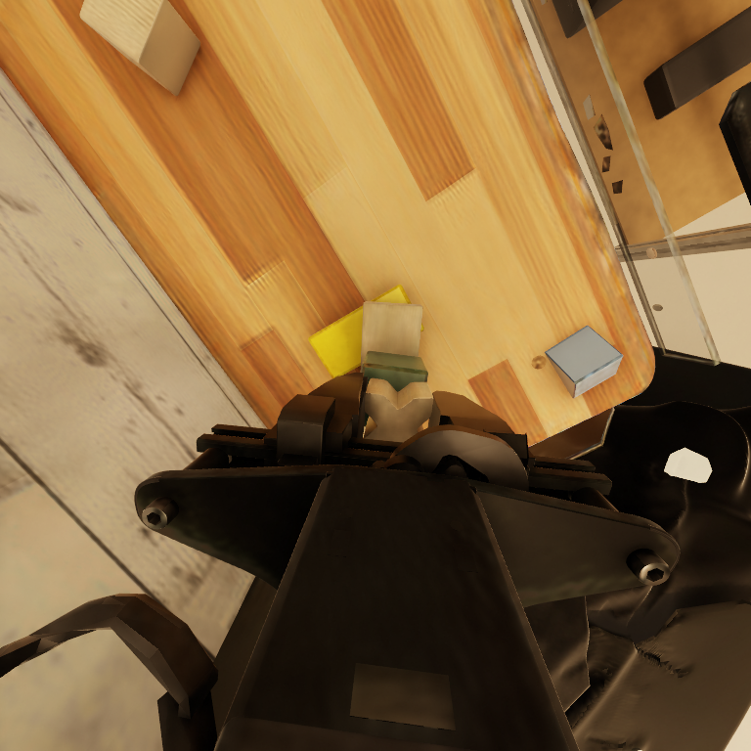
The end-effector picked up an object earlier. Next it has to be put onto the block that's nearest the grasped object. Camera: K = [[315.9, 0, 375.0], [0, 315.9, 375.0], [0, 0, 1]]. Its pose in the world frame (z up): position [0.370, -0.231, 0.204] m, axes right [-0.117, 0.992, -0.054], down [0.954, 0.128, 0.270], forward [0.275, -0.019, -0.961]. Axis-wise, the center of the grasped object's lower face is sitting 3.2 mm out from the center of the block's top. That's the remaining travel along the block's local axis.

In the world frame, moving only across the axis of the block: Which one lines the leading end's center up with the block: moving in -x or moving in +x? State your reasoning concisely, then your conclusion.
Move right ≈ -2.2 mm, along [-0.14, 0.99, 0.00]
Move away from the camera ≈ -2.2 mm, along [0.99, 0.14, 0.00]
x: -2.2 × -0.14 + -2.2 × 0.99 = -1.9 mm
=> -x
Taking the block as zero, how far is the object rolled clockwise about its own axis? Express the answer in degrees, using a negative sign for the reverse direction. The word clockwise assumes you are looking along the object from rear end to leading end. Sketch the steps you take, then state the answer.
Across its leading end, its midline runs from (367, 404) to (424, 410)
Matched to the block, that would run from (367, 403) to (424, 411)
So it's rolled about 2° counterclockwise
=> -2
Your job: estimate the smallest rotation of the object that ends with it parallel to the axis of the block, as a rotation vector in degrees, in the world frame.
[-1, 4, 0]
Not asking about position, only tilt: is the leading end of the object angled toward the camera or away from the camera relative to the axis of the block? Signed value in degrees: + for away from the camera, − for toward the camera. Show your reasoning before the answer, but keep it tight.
If it were straight, the object would be seen about 21° from end-on
It's seen about 18° from end-on
Its rear end leans 21 - 18 = 3° toward the camera, so its leading end points away from the camera
=> 3
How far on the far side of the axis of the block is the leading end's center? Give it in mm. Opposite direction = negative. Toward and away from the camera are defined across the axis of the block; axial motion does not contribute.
2.2
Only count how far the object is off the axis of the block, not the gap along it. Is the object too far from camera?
Yes
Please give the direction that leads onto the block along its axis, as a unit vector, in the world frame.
[0.00, 0.00, -1.00]
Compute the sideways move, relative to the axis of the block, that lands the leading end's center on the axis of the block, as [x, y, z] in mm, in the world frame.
[-1.9, -2.4, 0.0]
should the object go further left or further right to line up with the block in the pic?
further left
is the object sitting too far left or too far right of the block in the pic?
too far right
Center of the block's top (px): (391, 400)
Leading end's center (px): (396, 407)
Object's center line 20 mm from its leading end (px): (396, 423)
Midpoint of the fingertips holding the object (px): (397, 406)
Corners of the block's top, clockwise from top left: (362, 363), (429, 371), (418, 435), (355, 426)
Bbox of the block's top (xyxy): [355, 363, 429, 435]
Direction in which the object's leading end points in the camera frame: [0.06, -0.21, 0.98]
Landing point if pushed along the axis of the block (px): (396, 404)
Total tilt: 4°
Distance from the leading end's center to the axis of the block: 3.1 mm
